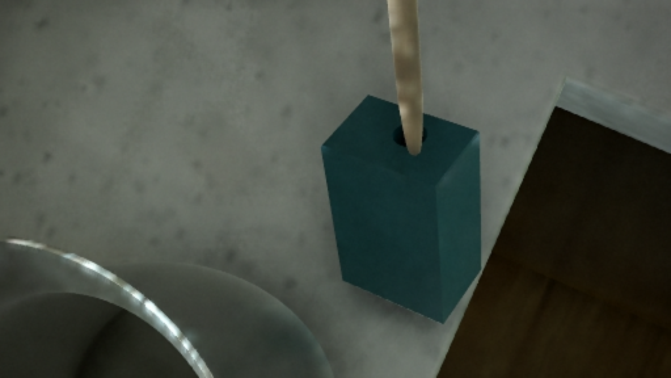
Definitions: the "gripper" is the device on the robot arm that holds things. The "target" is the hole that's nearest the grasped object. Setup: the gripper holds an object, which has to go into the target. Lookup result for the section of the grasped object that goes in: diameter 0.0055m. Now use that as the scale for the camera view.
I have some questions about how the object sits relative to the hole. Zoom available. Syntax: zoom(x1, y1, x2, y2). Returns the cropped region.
zoom(340, 40, 540, 240)
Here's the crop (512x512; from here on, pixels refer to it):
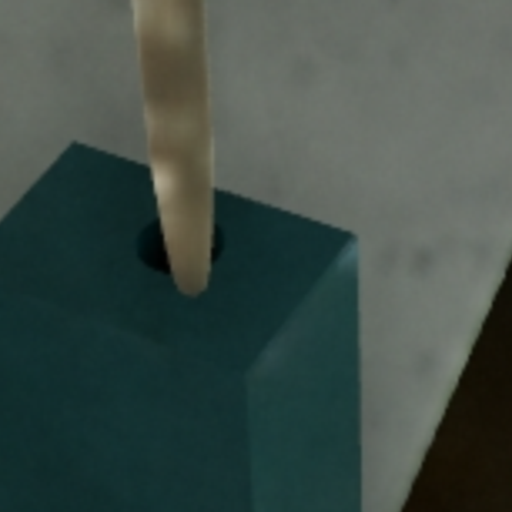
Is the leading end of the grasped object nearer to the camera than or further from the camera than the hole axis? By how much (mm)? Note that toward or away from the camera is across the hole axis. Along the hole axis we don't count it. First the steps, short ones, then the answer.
Leading end at [192, 290], hole at [180, 243]
Gap along the axis ≈ 2.2 mm
Pushed straight in, it lands at [193, 308]
Its miss has a component of 66.0 px nearer to the camera
Scale that way ≈ 7.72 px/mm
Offset = 66.0 / 7.72 = 8.5 mm
Final answer: nearer, 8.5 mm
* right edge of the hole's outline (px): [225, 240]
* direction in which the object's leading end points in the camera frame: [0.12, 0.72, 0.69]
